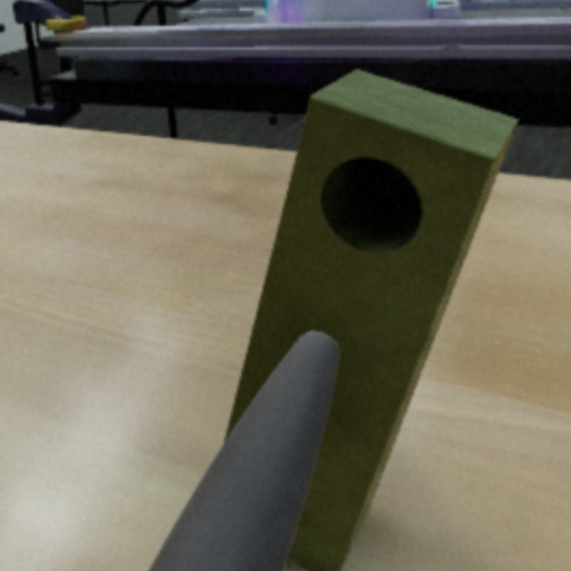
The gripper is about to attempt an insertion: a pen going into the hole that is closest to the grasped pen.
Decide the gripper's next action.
Swing the pen's back end 3° left and 18° up in the image, pivoting on its leading end. Shift the pen 2 mm left and 7 mm up in the image. Then push it straight in.
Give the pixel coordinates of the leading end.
(321, 342)
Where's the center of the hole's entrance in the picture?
(369, 205)
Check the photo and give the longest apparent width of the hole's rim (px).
105
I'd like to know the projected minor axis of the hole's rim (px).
90
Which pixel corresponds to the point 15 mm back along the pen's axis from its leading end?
(269, 461)
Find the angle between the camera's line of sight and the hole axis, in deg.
27
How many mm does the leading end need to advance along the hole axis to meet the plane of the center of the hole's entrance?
22 mm
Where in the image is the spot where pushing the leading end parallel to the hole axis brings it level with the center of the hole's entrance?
(382, 260)
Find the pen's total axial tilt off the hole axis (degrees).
18
